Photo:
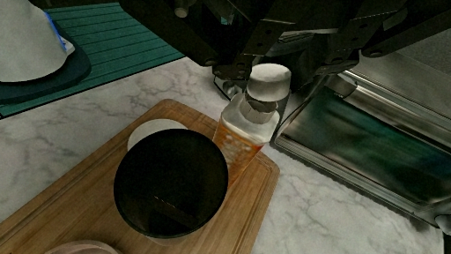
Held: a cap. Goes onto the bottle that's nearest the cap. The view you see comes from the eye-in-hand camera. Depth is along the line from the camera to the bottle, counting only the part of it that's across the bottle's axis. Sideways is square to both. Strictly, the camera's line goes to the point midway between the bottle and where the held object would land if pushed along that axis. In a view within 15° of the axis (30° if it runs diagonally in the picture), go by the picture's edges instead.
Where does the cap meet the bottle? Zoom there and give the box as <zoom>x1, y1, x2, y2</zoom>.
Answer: <zoom>200, 50, 300, 150</zoom>
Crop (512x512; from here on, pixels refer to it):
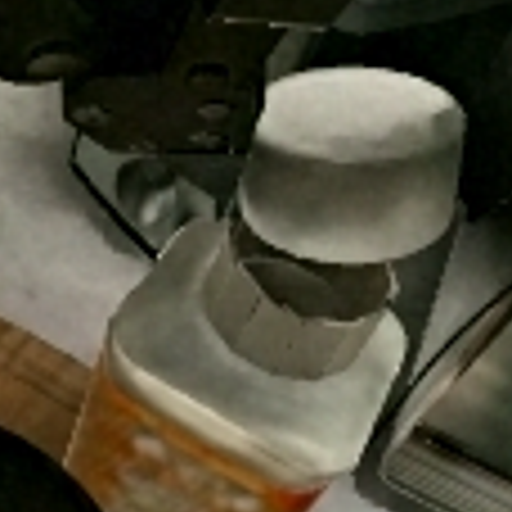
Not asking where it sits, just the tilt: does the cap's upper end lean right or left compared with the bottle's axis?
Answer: left
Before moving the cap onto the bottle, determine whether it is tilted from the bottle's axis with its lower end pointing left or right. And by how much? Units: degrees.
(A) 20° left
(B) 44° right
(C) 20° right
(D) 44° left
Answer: C
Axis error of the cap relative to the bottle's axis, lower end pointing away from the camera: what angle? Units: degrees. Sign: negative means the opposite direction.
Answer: -2
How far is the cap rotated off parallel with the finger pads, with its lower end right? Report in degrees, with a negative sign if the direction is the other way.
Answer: 0
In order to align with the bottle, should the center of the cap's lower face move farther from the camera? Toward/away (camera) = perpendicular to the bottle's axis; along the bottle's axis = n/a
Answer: no
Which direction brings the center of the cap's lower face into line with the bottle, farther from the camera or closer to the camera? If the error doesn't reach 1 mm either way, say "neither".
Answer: closer
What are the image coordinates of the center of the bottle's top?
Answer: (313, 258)
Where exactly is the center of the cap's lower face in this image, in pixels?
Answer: (344, 207)
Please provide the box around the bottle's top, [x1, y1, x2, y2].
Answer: [229, 195, 397, 327]
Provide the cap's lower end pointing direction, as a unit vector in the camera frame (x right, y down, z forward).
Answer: [0.06, 0.74, 0.67]
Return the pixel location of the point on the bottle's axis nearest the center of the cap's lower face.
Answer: (330, 227)
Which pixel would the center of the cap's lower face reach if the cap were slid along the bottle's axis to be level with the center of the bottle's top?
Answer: (327, 238)
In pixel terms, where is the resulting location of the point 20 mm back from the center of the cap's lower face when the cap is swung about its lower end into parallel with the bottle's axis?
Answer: (388, 127)
